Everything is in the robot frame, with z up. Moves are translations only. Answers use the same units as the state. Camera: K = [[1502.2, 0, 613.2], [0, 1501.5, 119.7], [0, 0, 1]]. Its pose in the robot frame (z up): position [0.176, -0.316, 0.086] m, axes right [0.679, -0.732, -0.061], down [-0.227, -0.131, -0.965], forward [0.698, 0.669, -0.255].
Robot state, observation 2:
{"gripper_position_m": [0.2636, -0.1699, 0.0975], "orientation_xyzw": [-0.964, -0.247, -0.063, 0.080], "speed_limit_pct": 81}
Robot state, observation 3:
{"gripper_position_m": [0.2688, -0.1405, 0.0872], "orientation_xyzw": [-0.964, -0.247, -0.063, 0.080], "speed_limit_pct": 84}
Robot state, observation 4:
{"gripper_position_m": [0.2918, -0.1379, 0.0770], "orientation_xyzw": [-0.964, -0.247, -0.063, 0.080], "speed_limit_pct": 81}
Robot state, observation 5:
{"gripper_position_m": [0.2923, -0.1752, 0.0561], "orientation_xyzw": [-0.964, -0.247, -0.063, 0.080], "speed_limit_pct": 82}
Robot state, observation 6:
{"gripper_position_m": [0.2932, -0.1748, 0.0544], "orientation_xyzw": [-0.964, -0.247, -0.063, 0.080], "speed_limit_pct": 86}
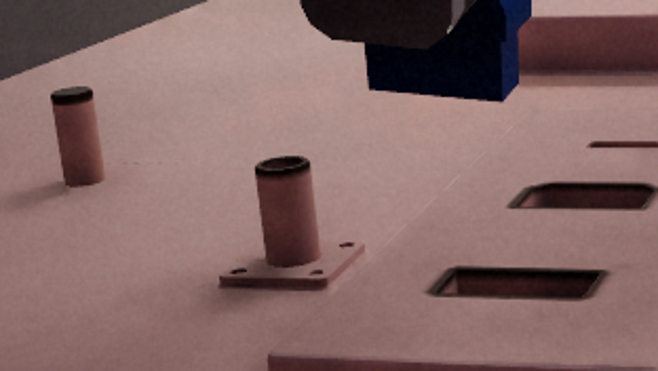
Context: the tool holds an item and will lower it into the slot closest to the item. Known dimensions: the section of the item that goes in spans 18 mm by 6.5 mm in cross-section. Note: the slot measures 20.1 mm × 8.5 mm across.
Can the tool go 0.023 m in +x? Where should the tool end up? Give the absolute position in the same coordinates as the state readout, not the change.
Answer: [0.3162, -0.1748, 0.0544]
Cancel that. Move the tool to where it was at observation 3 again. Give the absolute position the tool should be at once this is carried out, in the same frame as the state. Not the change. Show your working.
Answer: Now at [0.2932, -0.1748, 0.0544]
Move by [-0.0244, 0.0343, 0.0328]
x: 0.2932 - 0.0244 = 0.2688
y: -0.1748 + 0.0343 = -0.1405
z: 0.0544 + 0.0328 = 0.0872
Answer: [0.2688, -0.1405, 0.0872]
